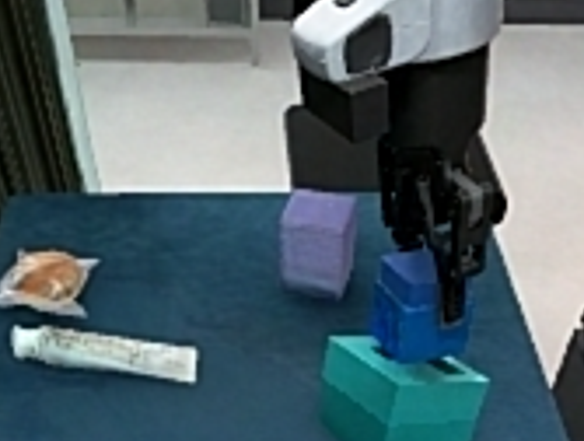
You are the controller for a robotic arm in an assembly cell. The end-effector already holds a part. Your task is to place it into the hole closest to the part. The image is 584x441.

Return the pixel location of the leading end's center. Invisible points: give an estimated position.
(416, 341)
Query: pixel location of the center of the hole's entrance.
(418, 361)
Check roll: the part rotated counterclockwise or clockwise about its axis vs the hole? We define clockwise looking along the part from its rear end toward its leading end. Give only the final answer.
Clockwise
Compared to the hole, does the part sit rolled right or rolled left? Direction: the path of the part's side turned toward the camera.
Left
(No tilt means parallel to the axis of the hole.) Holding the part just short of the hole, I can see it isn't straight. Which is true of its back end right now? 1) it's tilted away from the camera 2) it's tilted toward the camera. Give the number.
2
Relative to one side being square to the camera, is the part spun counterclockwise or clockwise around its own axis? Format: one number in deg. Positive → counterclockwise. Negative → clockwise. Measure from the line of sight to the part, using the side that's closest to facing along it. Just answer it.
31
